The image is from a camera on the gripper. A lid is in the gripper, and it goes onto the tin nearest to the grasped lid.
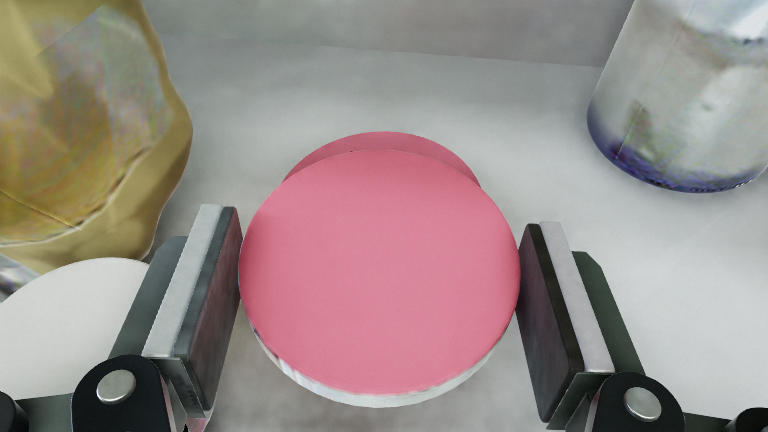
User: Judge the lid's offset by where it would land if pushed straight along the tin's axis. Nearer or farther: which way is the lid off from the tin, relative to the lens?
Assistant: Nearer
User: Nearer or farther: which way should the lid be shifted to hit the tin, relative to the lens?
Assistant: Farther
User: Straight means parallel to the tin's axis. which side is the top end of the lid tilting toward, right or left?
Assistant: right
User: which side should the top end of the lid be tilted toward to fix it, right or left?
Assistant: left
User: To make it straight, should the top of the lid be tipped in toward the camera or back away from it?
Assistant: It should be tipped 2 degrees back away from the camera.
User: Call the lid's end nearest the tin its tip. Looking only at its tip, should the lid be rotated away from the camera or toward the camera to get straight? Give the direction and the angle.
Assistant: Toward the camera, 2°
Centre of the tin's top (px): (376, 206)
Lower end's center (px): (379, 268)
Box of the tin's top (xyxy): [269, 130, 486, 305]
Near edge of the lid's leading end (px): (397, 406)
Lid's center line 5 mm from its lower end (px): (380, 257)
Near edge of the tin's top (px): (390, 304)
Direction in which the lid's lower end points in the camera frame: [-0.02, 0.58, 0.81]
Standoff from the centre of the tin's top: 1.39 cm
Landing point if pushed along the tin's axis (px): (383, 294)
